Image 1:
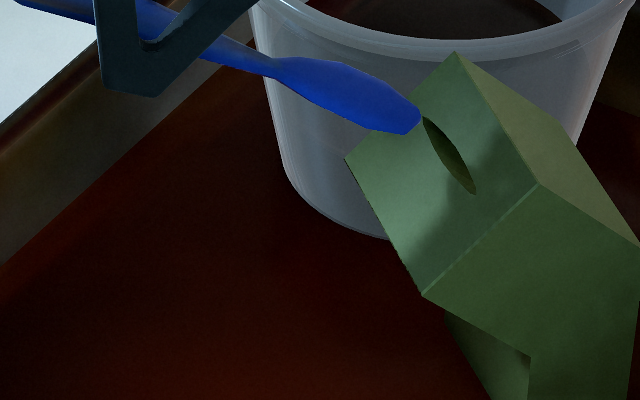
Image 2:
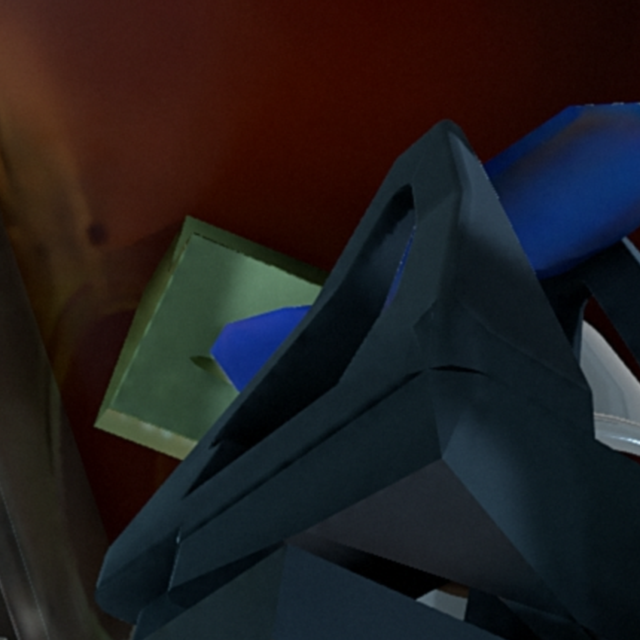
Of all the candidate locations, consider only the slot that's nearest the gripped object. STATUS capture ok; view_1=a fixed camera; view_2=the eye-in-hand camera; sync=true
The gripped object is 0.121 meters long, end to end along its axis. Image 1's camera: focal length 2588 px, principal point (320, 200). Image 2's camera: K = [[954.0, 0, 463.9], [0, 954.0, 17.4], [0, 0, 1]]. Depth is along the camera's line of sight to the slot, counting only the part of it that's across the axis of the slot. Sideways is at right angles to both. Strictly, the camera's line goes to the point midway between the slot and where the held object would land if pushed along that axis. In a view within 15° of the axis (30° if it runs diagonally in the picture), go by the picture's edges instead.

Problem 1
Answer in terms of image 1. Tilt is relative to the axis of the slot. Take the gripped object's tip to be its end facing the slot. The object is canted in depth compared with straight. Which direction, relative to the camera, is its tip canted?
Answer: Toward the camera
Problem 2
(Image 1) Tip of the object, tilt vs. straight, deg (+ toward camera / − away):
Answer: 19°
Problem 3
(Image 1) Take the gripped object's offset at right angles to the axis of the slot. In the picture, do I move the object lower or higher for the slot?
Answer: Move it lower in the picture.
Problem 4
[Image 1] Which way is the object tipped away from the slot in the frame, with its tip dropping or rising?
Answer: rising
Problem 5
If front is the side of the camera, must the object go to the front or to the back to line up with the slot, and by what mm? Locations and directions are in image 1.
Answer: To the back, 6.8 mm.
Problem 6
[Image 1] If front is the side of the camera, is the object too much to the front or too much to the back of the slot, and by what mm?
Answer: Too much to the front, 6.8 mm.
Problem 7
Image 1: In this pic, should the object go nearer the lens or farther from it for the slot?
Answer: Farther
